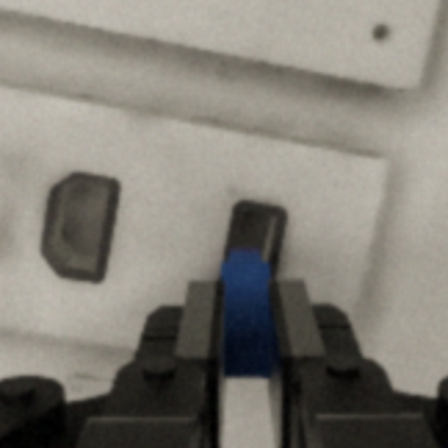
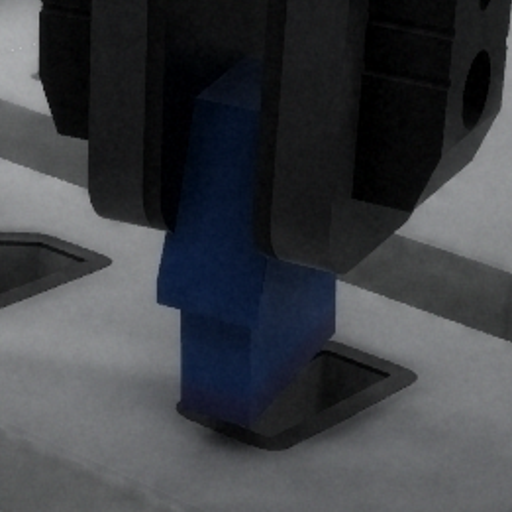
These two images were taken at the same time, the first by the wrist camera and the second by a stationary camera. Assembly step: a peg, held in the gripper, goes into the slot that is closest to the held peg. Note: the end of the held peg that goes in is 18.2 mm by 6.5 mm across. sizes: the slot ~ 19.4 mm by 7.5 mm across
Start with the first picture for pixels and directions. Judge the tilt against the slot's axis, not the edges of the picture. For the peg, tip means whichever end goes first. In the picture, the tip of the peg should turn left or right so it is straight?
left
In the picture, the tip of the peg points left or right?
right
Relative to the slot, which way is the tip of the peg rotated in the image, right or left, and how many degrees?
Right, 3 degrees
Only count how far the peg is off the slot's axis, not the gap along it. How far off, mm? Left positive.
2.4 mm
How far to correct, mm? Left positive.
-2.4 mm
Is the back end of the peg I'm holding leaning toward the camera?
No.
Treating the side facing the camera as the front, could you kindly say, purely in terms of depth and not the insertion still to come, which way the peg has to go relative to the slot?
Toward the front
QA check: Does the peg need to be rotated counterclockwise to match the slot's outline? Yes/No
No
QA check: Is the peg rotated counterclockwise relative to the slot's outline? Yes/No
Yes
